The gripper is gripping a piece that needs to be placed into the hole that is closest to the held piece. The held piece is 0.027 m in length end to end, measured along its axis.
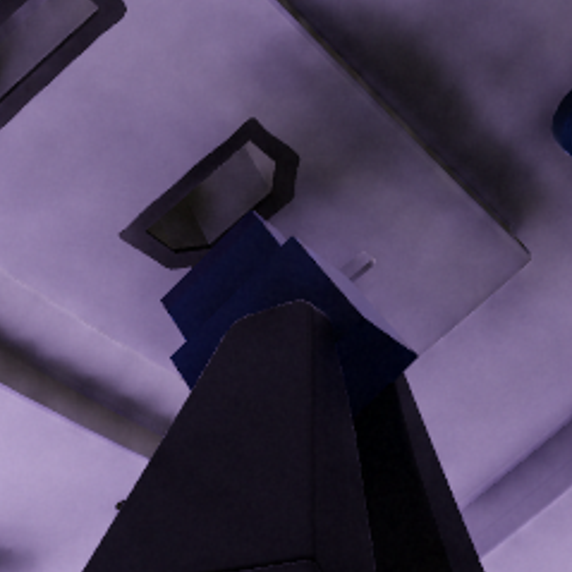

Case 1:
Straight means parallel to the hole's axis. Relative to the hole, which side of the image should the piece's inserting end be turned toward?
Right

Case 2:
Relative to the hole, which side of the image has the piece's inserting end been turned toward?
Left

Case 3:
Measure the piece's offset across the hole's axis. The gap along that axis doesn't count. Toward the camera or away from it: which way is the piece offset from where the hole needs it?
Away

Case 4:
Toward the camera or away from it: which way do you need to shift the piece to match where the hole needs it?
Toward

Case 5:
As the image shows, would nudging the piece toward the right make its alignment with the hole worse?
No

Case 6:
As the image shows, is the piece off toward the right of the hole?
No
